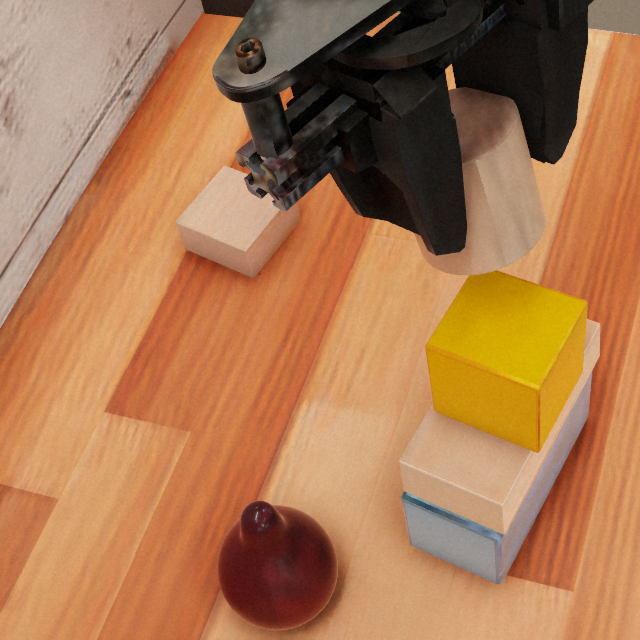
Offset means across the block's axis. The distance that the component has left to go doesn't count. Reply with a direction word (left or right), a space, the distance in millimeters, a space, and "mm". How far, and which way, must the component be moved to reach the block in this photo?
right 4.8 mm
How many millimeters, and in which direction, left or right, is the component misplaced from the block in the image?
4.8 mm, left
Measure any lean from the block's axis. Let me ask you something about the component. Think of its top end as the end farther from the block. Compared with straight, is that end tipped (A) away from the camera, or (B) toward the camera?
A
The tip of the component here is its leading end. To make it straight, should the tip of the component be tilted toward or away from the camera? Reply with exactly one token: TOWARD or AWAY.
AWAY
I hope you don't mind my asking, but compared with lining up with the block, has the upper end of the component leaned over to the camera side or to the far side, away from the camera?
Far side
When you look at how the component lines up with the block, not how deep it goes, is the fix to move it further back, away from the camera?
No
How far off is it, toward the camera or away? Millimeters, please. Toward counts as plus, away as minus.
-11.3 mm
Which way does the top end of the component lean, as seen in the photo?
Left
